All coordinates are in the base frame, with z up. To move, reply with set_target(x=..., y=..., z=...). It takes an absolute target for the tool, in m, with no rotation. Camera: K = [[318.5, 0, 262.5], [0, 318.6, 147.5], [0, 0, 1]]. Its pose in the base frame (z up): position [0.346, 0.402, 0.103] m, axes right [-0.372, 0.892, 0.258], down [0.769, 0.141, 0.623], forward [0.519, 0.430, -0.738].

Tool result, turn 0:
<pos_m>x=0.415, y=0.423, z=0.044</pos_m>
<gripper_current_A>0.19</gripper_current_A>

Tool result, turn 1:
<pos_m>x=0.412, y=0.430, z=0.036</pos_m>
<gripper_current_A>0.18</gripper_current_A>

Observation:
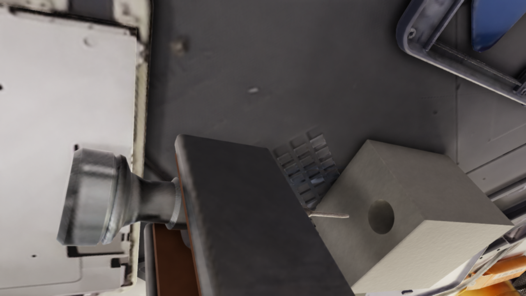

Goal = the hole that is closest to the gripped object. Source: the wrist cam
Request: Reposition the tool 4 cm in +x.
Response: set_target(x=0.452, y=0.430, z=0.036)
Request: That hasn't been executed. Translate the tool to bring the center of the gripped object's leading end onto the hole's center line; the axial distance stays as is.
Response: set_target(x=0.415, y=0.430, z=0.032)
